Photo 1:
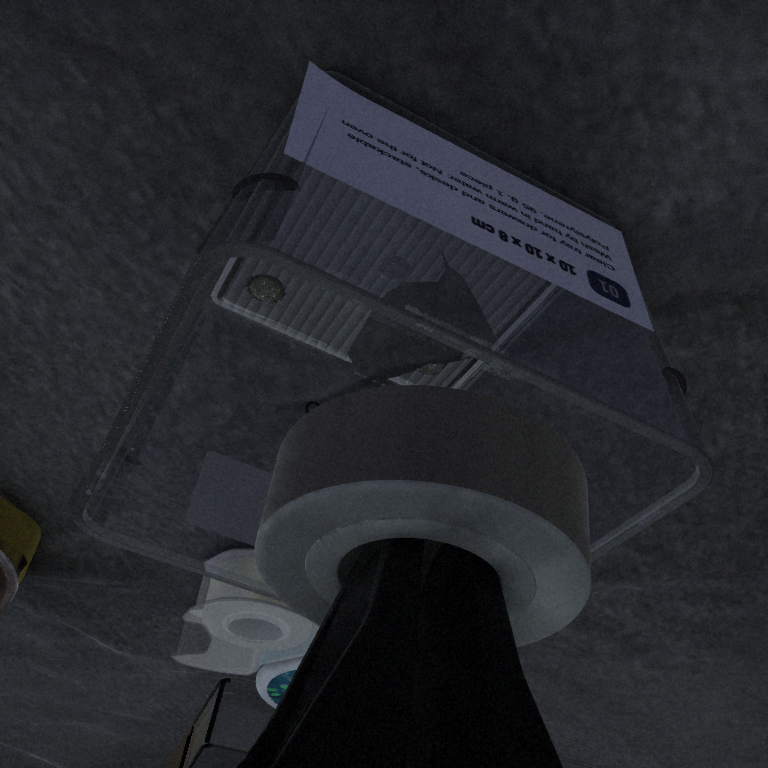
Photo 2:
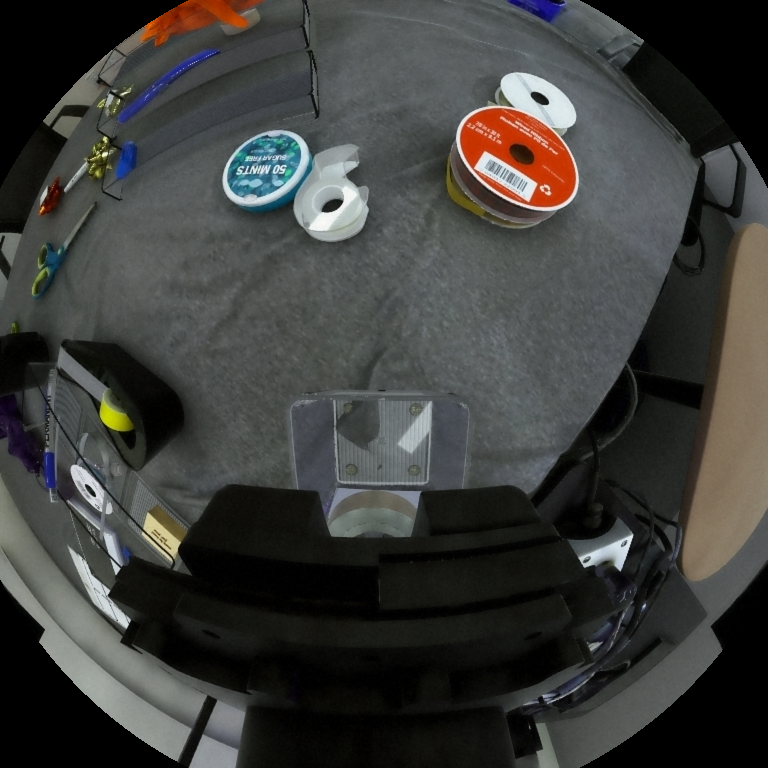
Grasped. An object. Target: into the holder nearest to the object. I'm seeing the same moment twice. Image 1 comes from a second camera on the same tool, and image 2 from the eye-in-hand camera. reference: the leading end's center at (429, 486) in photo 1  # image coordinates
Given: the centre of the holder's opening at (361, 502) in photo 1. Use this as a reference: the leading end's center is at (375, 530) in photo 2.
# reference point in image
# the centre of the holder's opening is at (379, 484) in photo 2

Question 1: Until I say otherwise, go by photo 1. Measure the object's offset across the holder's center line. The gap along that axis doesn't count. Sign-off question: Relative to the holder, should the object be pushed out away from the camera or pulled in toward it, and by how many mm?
Out away from the camera, 21.8 mm
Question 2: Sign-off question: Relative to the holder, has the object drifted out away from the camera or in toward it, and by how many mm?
In toward the camera, 21.8 mm
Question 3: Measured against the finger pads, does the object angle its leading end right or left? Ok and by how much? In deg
1.6° left
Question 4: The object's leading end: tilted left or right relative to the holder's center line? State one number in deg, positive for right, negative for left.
1.4
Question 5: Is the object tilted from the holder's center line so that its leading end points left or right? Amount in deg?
1.4° right
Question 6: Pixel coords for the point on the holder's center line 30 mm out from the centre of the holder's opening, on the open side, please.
(342, 643)
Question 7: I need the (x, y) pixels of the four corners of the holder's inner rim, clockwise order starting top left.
(221, 241), (719, 470), (442, 651), (74, 527)
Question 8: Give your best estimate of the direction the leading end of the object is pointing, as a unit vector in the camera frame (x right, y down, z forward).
[0.12, -0.74, 0.66]
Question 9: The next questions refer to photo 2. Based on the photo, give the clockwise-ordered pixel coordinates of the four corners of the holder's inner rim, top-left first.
(288, 399), (470, 400), (455, 547), (304, 544)
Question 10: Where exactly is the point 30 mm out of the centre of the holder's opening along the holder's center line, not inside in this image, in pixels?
(376, 514)
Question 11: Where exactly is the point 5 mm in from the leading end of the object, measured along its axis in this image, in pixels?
(375, 535)
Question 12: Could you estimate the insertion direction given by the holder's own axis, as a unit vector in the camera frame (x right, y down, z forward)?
[0.02, -0.15, 0.99]
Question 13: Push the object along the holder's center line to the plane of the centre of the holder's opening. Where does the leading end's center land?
(376, 520)
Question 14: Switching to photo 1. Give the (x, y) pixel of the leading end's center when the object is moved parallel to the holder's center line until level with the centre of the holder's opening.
(432, 442)
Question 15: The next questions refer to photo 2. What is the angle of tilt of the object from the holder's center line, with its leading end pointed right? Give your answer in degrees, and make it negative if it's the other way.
-1.1
